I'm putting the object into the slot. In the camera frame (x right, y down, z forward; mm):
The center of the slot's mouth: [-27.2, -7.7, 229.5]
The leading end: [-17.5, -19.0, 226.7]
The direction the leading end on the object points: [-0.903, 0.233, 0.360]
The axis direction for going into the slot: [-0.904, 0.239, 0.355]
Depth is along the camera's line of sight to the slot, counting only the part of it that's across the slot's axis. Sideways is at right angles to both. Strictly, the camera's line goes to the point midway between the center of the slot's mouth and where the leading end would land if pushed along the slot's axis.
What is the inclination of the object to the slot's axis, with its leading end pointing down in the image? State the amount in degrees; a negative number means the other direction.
0
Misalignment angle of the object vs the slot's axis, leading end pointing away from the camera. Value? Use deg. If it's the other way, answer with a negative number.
0
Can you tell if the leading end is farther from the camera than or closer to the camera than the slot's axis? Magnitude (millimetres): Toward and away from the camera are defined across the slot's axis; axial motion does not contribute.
2.5 mm farther
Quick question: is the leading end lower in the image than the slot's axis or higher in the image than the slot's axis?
Higher
